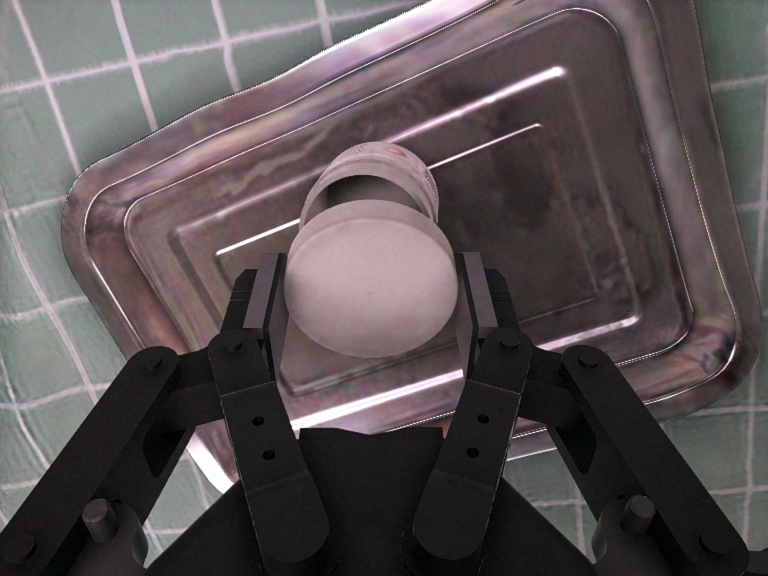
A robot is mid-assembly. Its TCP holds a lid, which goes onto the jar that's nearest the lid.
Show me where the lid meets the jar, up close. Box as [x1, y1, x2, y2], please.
[160, 90, 510, 440]
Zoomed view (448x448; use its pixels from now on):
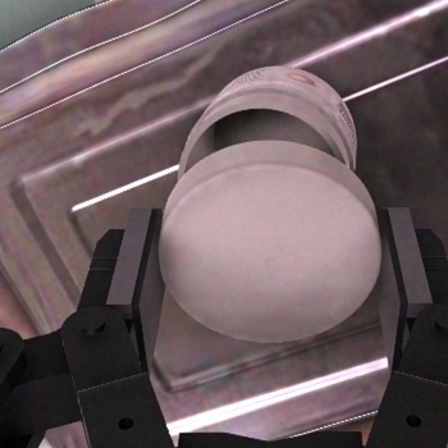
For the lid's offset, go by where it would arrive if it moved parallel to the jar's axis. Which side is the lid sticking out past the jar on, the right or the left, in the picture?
right
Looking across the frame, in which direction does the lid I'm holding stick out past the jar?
To the right.
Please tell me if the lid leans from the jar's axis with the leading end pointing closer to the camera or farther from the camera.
Closer
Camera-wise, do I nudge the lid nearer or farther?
nearer
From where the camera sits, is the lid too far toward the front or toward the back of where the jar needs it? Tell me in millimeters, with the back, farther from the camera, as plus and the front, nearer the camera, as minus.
+4.7 mm
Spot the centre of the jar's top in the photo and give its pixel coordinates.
(262, 187)
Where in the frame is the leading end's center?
(270, 234)
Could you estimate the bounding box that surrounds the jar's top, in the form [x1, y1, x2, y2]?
[178, 102, 348, 265]
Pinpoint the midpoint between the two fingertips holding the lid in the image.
(270, 246)
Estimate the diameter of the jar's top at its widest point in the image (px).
173 px
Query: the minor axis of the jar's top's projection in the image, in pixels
162 px
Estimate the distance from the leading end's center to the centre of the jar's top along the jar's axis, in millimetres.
17.0 mm
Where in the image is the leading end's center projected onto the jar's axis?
(253, 209)
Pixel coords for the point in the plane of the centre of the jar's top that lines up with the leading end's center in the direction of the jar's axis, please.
(277, 210)
